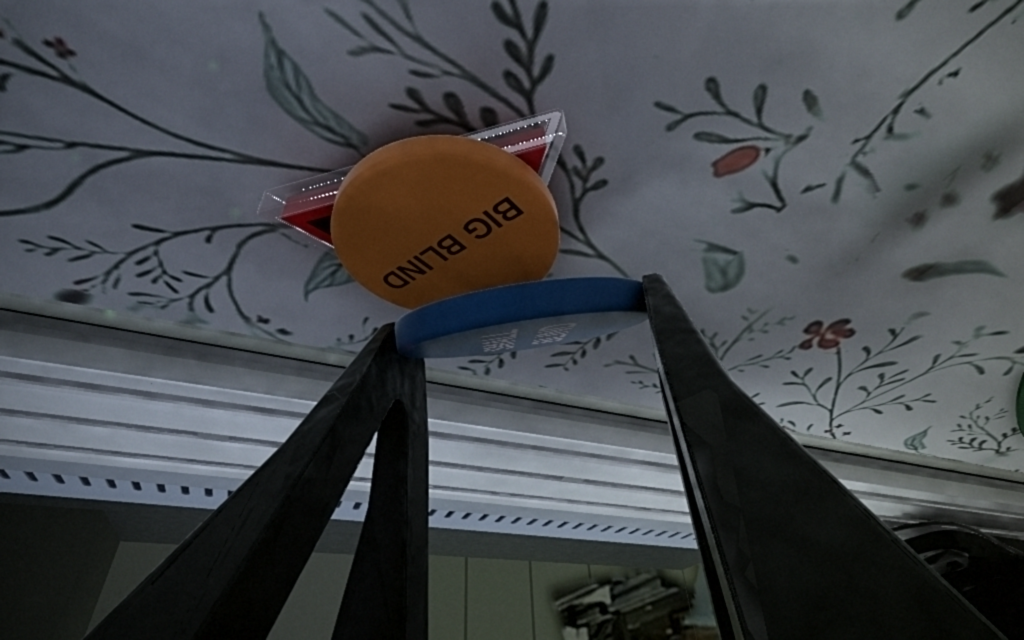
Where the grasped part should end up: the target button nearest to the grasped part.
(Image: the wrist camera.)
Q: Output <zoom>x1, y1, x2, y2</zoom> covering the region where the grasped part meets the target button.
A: <zoom>350, 70, 920, 640</zoom>
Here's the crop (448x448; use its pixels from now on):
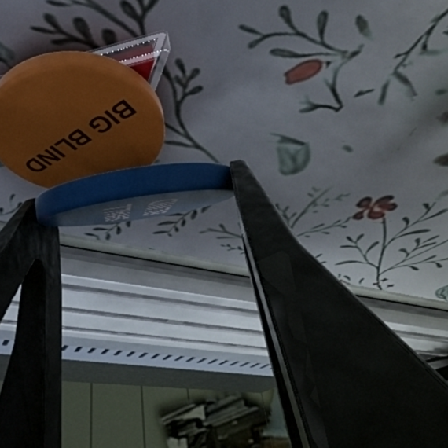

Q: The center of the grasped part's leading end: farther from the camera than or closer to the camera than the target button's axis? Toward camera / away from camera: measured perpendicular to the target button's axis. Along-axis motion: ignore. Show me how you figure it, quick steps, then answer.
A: Leading end at [134, 188], target button at [76, 139]
Gap along the axis ≈ 18.3 mm
Pushed straight on, it lands at [131, 135]
Its miss has a component of 4.0 px closer to the camera
Scale that way ≈ 2.59 px/mm
Offset = 4.0 / 2.59 = 1.5 mm
Answer: closer

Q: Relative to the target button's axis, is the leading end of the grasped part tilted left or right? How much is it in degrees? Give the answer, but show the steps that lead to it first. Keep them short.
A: Leading end at [134, 188]
10 mm back along its center line: [140, 227]
If it were straight, that would be at [136, 221]
The difference has a component of 5.3 px right
At about 4.15 px/mm, that's 5.3 / 4.15 = 1.3 mm
Its tail end leans asin(1.3 / 10) = 7° that way, so its leading end points left
Answer: 7° left

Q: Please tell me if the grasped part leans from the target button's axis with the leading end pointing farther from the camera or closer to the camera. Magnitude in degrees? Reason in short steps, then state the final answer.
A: If it were straight, the grasped part would be seen about 52° from end-on
It's seen about 80° from end-on
Its tail end leans 80 - 52 = 28° farther from the camera, so its leading end points closer to the camera
Answer: 28° closer
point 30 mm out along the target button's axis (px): [72, 231]
